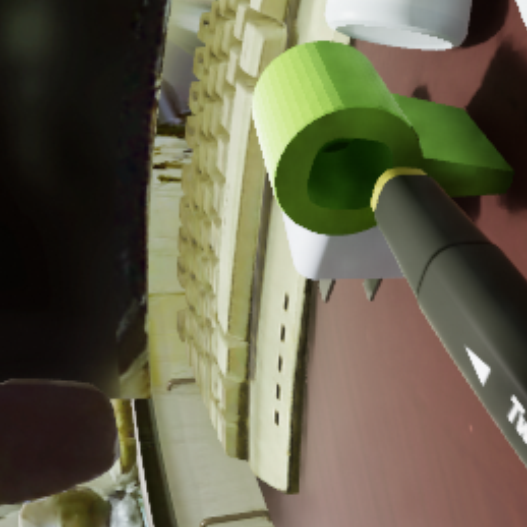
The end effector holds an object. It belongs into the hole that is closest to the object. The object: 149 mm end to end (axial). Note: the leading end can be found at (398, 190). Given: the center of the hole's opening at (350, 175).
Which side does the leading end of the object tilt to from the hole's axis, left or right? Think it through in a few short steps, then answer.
Leading end at (398, 190)
30 mm back along its center line: (472, 294)
If it were straight, that would be at (460, 298)
The difference has a component of 11.7 px right
At about 6.22 px/mm, that's 11.7 / 6.22 = 1.9 mm
Its rear end leans asin(1.9 / 30) = 4° that way, so its leading end points left
Answer: Left

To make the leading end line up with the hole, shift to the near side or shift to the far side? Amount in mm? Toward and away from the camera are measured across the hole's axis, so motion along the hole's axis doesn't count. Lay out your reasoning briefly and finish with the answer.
Leading end at (398, 190), hole at (350, 175)
Gap along the axis ≈ 1.2 mm
Pushed straight in, it lands at (396, 186)
Its miss has a component of 31.2 px to the far side
Scale that way ≈ 4.11 px/mm
Offset = 31.2 / 4.11 = 7.6 mm
Answer: 7.6 mm to the near side

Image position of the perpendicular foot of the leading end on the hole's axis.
(352, 178)
